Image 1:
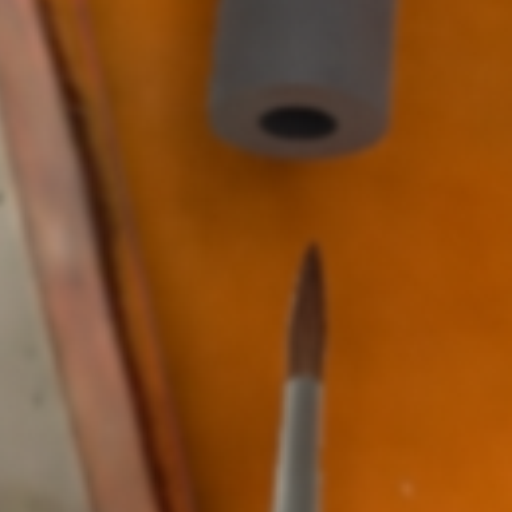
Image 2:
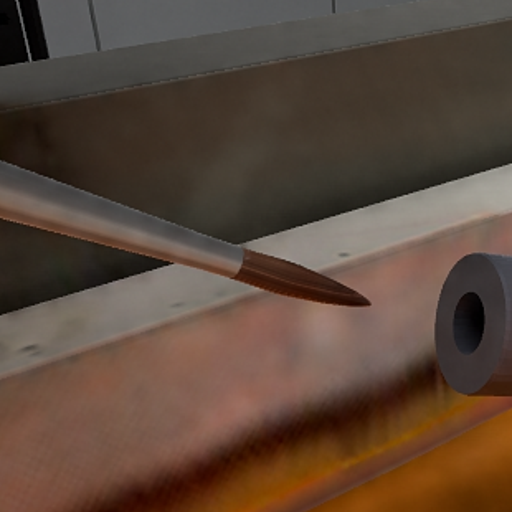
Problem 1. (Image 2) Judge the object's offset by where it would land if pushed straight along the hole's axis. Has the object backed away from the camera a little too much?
No
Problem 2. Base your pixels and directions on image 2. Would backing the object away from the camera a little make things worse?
No
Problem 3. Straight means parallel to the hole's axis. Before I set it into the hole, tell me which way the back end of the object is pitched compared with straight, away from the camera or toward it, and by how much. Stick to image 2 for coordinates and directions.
Toward the camera by 7°
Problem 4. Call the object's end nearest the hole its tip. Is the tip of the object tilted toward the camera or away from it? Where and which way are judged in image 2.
away
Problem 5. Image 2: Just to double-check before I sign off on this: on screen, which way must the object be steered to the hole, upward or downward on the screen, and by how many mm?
Downward, 1.7 mm
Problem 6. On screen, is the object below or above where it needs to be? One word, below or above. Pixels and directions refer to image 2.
above
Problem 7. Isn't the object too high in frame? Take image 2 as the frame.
Yes
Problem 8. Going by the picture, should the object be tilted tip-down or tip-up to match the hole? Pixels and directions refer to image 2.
tip-up
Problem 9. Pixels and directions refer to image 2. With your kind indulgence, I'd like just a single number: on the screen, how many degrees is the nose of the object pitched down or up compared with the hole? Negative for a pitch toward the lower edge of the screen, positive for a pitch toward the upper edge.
-11°
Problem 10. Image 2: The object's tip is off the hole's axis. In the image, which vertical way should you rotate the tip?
Up
